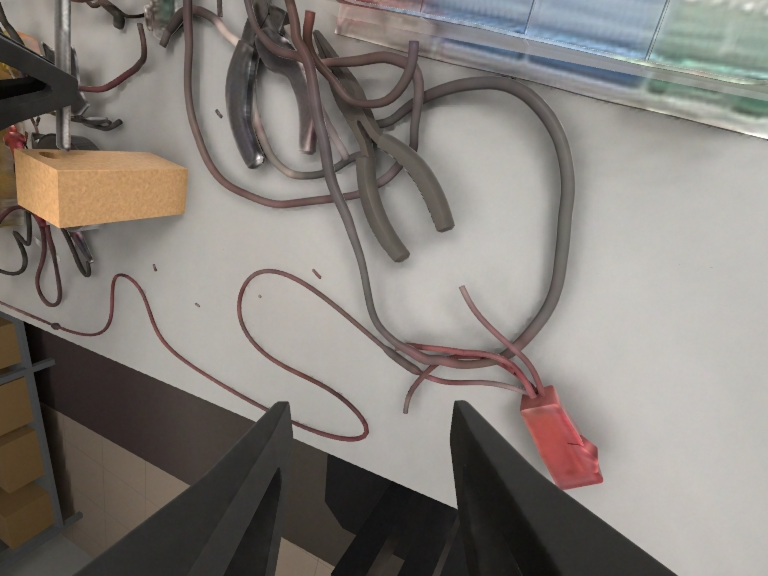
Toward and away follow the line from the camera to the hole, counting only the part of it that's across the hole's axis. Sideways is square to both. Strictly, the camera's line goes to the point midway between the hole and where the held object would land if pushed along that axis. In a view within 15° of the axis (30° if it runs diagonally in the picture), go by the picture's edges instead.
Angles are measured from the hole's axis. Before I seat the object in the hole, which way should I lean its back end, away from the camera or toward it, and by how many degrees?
Away from the camera, by 12 degrees.
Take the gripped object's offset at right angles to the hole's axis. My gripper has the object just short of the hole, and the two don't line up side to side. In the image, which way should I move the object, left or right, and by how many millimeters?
Left, 6.3 mm
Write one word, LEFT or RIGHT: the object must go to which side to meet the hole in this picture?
LEFT
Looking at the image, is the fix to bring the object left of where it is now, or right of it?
The fix is to bring it left.
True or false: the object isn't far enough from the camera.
False
